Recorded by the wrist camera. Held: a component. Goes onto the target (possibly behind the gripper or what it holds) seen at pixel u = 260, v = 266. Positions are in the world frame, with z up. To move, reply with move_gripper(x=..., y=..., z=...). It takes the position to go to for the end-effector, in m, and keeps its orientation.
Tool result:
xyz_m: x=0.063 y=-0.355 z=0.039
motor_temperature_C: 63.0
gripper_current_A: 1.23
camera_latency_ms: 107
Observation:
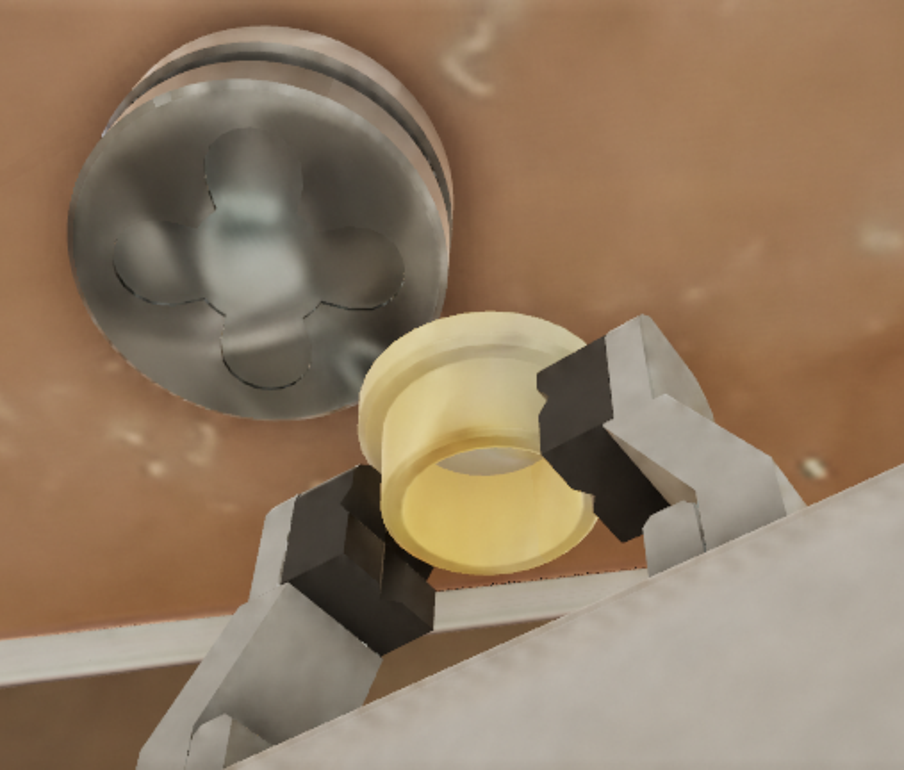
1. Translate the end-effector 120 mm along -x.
move_gripper(x=-0.057, y=-0.355, z=0.039)
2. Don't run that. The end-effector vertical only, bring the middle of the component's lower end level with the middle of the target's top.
move_gripper(x=0.063, y=-0.355, z=0.028)
